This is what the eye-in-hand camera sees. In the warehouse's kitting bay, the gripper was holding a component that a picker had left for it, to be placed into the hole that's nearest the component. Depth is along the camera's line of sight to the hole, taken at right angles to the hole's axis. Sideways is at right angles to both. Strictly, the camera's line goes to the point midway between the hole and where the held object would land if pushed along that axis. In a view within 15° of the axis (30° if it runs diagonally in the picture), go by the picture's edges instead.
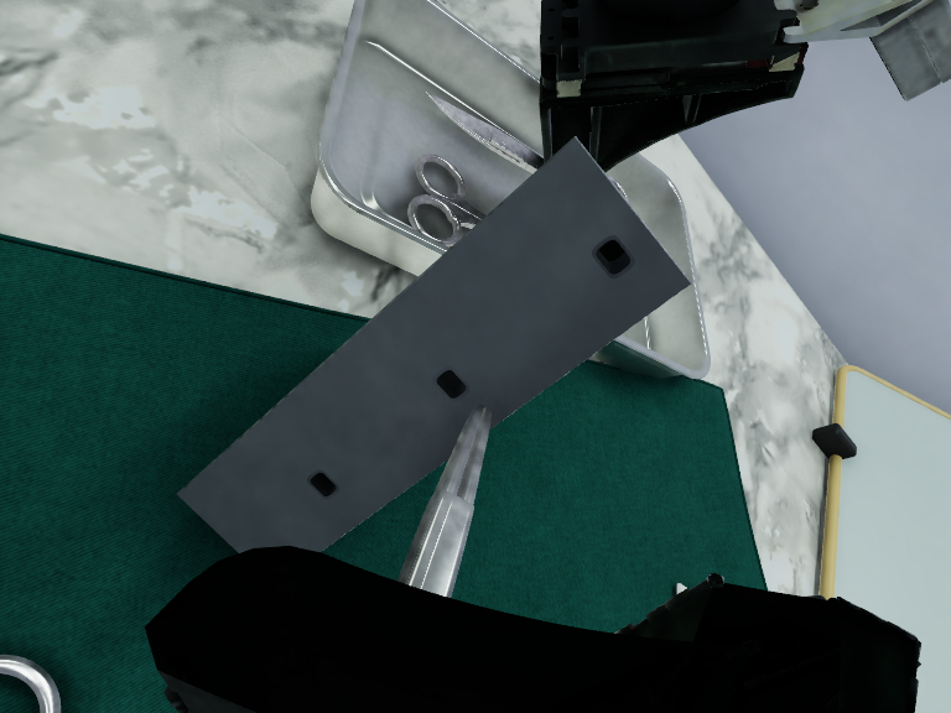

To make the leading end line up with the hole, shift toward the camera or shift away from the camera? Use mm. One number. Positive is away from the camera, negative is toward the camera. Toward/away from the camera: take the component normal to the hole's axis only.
6
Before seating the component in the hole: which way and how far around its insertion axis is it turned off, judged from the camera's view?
counterclockwise 16°
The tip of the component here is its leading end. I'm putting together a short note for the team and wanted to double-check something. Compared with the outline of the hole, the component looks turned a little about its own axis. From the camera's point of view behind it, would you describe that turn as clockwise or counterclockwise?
Counterclockwise
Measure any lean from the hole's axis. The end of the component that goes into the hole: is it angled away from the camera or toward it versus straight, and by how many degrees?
Toward the camera, 22°
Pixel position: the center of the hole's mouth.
(451, 384)
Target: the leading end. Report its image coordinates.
(483, 408)
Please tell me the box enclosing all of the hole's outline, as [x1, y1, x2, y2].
[436, 370, 466, 398]
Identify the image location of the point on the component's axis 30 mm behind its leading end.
(431, 564)
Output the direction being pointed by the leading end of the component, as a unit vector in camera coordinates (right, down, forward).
[0.25, -0.65, 0.71]
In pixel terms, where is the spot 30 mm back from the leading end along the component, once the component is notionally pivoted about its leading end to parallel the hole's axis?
(447, 508)
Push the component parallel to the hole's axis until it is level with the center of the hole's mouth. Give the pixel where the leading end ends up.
(495, 374)
